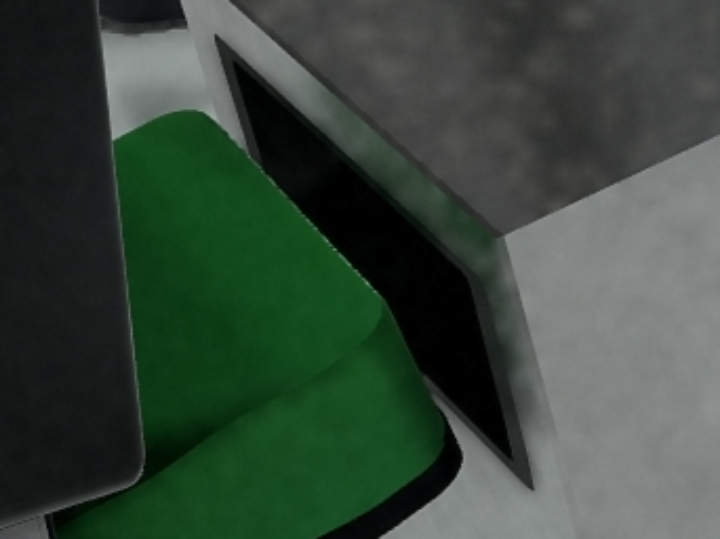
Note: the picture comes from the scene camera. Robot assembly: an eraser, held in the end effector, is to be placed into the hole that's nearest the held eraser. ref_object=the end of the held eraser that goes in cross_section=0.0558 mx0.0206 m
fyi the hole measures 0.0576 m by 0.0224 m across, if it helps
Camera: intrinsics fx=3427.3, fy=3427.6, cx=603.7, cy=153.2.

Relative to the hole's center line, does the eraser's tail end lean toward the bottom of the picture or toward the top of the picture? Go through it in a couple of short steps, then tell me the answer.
Leading end at (334, 273)
20 mm back along its center line: (157, 383)
If it were straight, that would be at (147, 360)
The difference has a component of 24.5 px toward the bottom of the picture
At about 10.5 px/mm, that's 24.5 / 10.5 = 2.3 mm
Its tail end leans asin(2.3 / 20) = 7° that way, so its leading end points toward the top of the picture
Answer: Down
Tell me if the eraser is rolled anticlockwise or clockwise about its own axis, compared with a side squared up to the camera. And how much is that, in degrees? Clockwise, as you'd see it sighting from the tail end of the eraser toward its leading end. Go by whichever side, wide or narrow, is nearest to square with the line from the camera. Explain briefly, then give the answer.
Across its leading end, its midline runs from (293, 193) to (373, 351)
Square to the camera, that would run from (279, 183) to (389, 363)
So it's rolled about 33° clockwise
Answer: Clockwise, 33°
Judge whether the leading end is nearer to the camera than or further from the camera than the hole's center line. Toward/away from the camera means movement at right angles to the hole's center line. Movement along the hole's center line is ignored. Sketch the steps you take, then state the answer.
Leading end at (334, 273), hole at (367, 252)
Gap along the axis ≈ 5.2 mm
Pushed straight in, it lands at (381, 251)
Its miss has a component of 12.8 px nearer to the camera
Scale that way ≈ 2.46 px/mm
Offset = 12.8 / 2.46 = 5.2 mm
Answer: Nearer
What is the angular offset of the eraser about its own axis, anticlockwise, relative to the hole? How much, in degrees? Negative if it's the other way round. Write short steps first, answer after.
Across its leading end, its midline runs from (293, 193) to (373, 351)
Matched to the hole, that would run from (293, 193) to (373, 351)
So it's rolled about 0°
Answer: 0
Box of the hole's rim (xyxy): [232, 63, 511, 451]
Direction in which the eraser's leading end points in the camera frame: [0.83, -0.51, 0.21]
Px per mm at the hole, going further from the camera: 2.4
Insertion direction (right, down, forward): [0.86, -0.40, 0.31]
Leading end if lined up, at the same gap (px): (321, 274)
